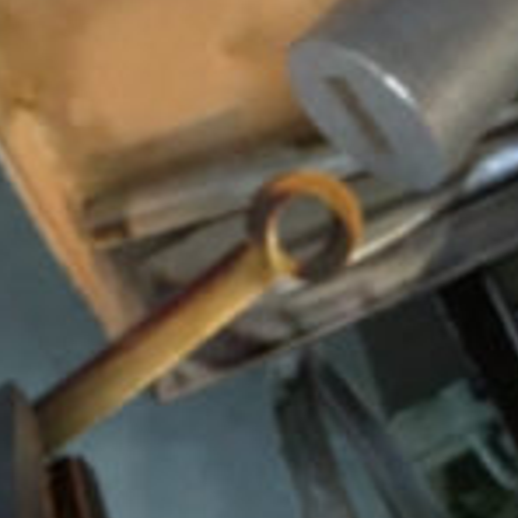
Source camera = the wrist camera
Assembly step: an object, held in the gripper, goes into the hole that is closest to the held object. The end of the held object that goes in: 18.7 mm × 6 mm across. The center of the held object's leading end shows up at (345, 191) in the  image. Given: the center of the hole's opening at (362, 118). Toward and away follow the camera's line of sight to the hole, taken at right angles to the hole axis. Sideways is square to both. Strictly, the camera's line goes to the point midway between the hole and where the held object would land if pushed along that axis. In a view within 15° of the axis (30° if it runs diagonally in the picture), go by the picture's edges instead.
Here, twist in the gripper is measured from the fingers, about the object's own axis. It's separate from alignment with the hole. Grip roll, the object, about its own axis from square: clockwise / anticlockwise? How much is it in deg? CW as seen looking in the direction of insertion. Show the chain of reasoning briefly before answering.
Across its leading end, its midline runs from (327, 167) to (363, 215)
Square in the fingers, that would run from (330, 168) to (360, 214)
So it's rolled about 12° anticlockwise
So: Anticlockwise, 12°
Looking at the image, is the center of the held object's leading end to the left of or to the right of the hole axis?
Right
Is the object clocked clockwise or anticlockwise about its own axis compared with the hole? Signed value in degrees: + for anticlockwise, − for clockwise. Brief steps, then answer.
Across its leading end, its midline runs from (327, 167) to (363, 215)
Matched to the hole, that would run from (329, 168) to (360, 214)
So it's rolled about 12° anticlockwise
So: +12
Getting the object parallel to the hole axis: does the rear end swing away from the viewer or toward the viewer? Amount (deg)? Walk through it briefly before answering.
If it were straight, the object would be seen about 69° from end-on
It's seen about 77° from end-on
Its rear end leans 77 - 69 = 8° away from the viewer, so its leading end points toward the viewer
So: Toward, 8°
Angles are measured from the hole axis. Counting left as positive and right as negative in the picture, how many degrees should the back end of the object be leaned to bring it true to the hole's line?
-7°
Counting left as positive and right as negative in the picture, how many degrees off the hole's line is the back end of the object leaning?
7°
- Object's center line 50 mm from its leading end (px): (115, 375)
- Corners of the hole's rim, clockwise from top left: (322, 76), (343, 77), (401, 160), (379, 157)
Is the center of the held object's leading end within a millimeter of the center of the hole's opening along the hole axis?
No
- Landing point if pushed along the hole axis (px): (390, 142)
